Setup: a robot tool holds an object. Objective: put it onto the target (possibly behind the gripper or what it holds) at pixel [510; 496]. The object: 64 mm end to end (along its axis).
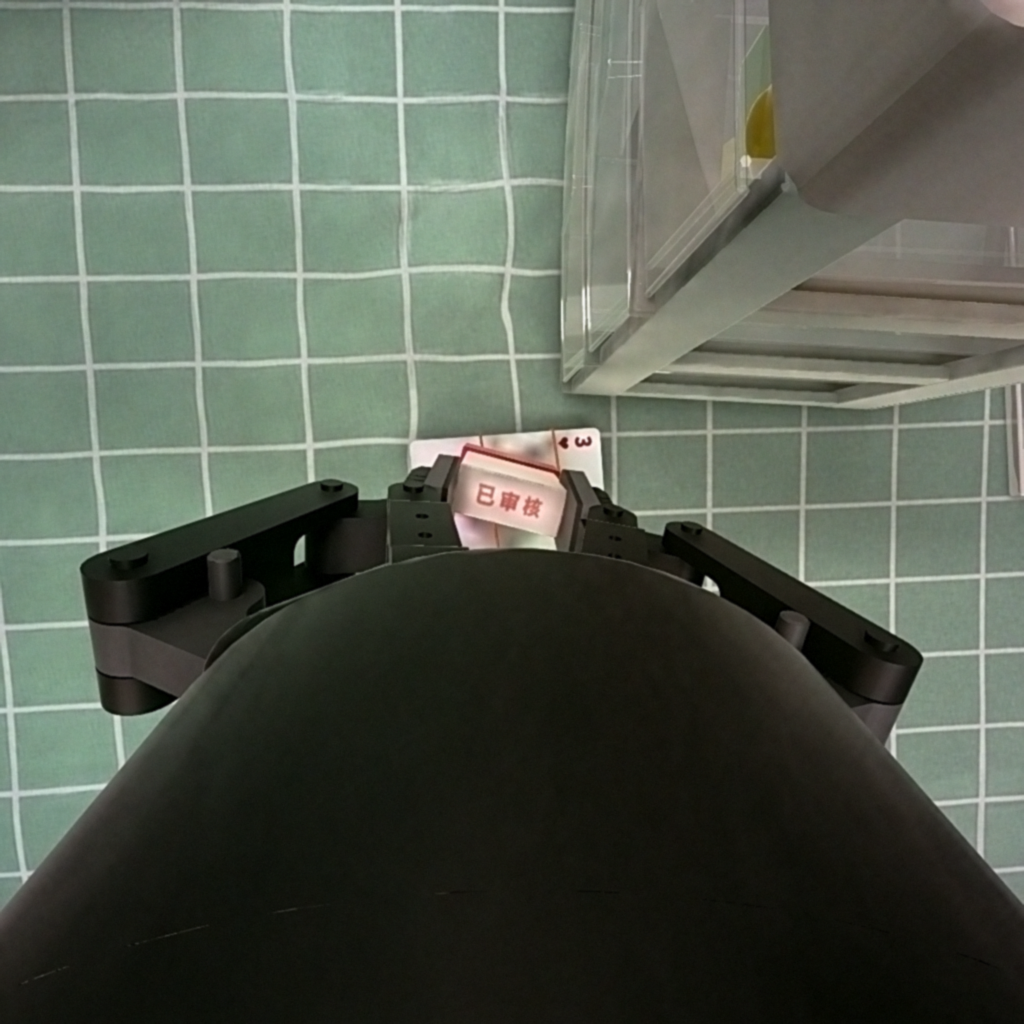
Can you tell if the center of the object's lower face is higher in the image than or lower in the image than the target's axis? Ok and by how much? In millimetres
higher, 9.7 mm
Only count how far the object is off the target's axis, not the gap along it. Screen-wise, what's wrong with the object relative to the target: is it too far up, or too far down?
It's too far up on the screen.
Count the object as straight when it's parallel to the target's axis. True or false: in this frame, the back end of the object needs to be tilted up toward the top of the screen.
True
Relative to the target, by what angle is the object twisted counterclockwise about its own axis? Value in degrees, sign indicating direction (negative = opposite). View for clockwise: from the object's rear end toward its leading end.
-19
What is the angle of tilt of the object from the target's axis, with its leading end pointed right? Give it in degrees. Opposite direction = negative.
1
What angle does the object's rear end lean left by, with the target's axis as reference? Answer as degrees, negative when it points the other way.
1
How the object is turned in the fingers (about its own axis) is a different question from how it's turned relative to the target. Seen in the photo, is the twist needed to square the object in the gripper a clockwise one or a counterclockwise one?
It's a counterclockwise twist.
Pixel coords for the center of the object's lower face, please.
[505, 474]
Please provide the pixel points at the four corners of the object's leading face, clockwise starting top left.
[466, 442], [554, 465], [543, 506], [455, 483]
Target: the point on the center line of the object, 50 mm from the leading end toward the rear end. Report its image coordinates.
[508, 493]
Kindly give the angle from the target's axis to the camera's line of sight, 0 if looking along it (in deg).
4°
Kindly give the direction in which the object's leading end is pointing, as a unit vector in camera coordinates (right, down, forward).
[-0.03, -0.19, 0.98]
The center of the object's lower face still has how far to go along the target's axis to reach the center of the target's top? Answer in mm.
Unclear when looking along the axis: about 7 to 32 mm. A look from the side would settle it.
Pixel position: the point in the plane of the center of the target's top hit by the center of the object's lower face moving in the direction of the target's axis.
[503, 475]
